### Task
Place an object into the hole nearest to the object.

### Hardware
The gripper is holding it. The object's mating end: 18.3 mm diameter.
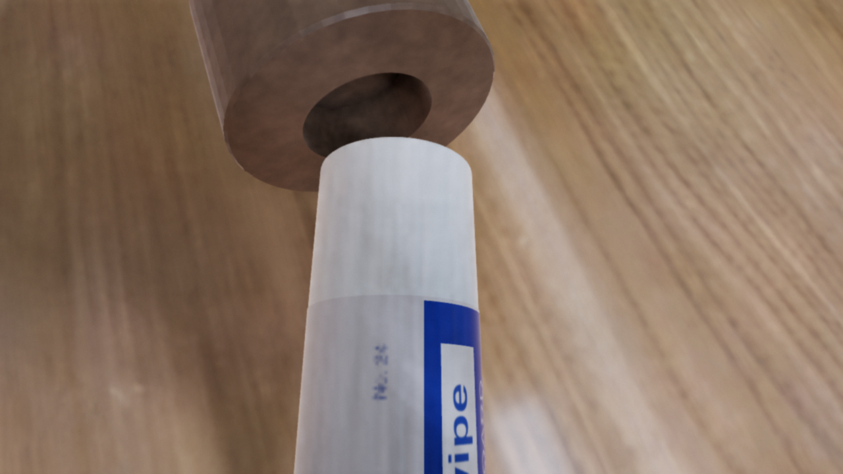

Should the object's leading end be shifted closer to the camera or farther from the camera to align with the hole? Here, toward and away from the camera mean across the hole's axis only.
Farther

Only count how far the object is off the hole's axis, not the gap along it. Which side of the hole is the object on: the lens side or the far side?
the lens side

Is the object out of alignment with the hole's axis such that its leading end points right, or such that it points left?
Right

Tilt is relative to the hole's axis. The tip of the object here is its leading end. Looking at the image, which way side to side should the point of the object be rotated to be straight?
Left

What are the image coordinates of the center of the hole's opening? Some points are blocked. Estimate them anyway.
(369, 120)

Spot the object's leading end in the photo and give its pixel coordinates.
(396, 175)

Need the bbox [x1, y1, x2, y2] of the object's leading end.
[321, 135, 471, 205]

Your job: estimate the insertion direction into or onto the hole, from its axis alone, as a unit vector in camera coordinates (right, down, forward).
[-0.35, -0.88, 0.31]

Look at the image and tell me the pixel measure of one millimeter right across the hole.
6.5

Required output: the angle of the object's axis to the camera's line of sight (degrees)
63.1

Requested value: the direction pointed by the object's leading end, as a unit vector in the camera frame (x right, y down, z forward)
[0.00, -0.94, 0.33]

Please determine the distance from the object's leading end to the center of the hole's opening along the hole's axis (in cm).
1.56

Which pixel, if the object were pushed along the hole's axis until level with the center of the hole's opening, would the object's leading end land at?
(357, 75)
